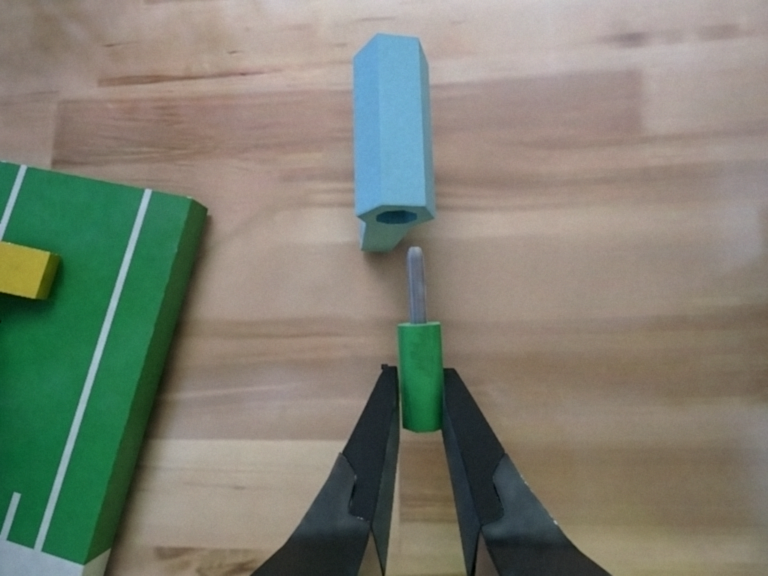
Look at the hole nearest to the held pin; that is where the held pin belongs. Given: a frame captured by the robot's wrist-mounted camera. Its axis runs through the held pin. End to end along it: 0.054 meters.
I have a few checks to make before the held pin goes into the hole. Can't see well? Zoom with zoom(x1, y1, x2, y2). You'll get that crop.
zoom(290, 150, 570, 430)
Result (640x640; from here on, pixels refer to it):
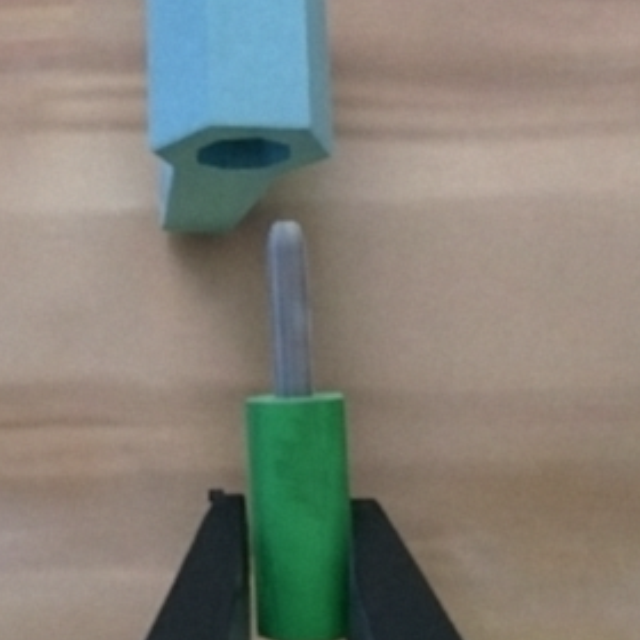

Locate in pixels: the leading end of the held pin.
(285, 223)

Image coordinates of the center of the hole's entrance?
(242, 154)

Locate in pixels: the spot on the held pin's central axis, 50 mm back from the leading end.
(304, 598)

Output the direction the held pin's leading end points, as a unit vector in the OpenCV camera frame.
[-0.05, -1.00, 0.02]

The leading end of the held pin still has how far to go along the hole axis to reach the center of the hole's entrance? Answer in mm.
12.4 mm

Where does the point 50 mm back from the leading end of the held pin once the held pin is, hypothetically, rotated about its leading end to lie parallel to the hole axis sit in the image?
(299, 610)

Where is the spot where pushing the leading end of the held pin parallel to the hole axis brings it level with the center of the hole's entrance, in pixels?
(281, 134)

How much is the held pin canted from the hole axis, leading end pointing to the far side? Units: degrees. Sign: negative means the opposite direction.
-7

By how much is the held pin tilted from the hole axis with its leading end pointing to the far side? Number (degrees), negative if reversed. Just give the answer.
-7

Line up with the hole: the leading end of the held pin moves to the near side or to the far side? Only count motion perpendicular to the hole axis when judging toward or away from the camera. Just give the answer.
Far side

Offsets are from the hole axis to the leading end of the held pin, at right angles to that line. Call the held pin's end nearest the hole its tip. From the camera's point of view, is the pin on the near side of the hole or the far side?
The near side.

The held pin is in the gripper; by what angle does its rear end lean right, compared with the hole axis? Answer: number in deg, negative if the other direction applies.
1

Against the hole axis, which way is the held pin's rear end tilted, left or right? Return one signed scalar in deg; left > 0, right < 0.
-1

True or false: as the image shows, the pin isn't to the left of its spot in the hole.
True
